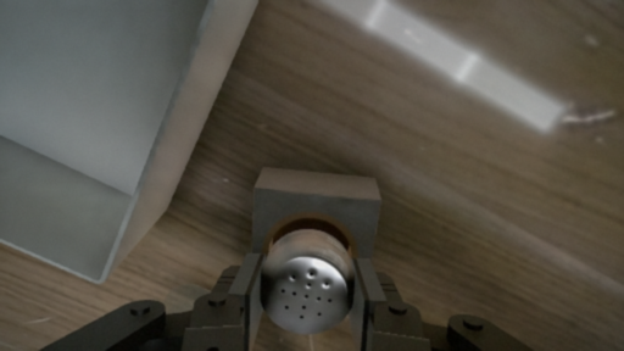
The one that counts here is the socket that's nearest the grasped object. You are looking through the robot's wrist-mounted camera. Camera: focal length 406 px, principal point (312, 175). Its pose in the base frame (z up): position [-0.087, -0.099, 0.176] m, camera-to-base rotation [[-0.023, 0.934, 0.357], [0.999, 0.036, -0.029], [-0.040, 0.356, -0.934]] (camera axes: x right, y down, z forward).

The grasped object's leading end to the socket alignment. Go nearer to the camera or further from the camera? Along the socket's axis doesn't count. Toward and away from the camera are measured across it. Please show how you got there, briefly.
Leading end at (308, 270), socket at (309, 254)
Gap along the axis ≈ 17.0 mm
Pushed straight in, it lands at (310, 247)
Its miss has a component of 7.5 px nearer to the camera
Scale that way ≈ 2.03 px/mm
Offset = 7.5 / 2.03 = 3.7 mm
So: further
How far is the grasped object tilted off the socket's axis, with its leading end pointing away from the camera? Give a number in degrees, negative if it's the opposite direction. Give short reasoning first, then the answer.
Leading end at (308, 270)
20 mm back along its center line: (306, 295)
If it were straight, that would be at (305, 304)
The difference has a component of 8.2 px nearer to the camera
At about 2.43 px/mm, that's 8.2 / 2.43 = 3.4 mm
Its tail end leans asin(3.4 / 20) = 10° that way, so its leading end points further from the camera
So: 10
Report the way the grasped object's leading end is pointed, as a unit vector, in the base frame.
[0.17, -0.02, -0.99]
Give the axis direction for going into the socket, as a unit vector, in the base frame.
[0.00, 0.00, -1.00]
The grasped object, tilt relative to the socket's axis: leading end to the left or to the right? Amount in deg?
left, 1°
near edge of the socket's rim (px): (312, 218)
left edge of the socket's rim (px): (268, 251)
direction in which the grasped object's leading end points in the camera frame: [0.02, -0.20, 0.98]
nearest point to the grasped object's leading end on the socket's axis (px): (307, 278)
